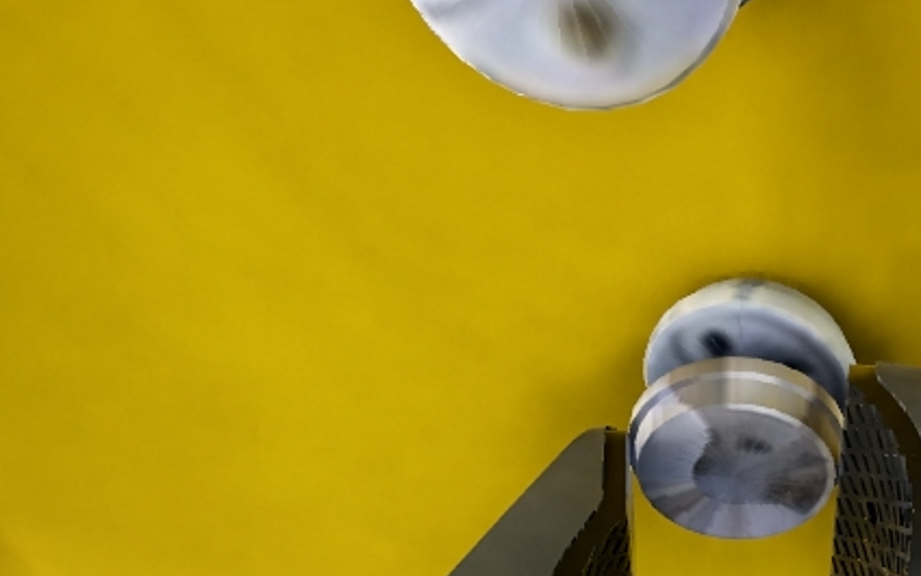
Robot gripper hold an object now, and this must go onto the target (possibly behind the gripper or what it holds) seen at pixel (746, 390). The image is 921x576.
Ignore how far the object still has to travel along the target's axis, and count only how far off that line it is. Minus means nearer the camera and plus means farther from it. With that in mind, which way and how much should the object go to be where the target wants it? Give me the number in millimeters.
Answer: -4 mm
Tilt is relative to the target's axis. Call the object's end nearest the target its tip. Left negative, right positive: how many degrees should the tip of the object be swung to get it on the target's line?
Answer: 11°
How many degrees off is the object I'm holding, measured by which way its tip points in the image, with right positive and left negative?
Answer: -11°
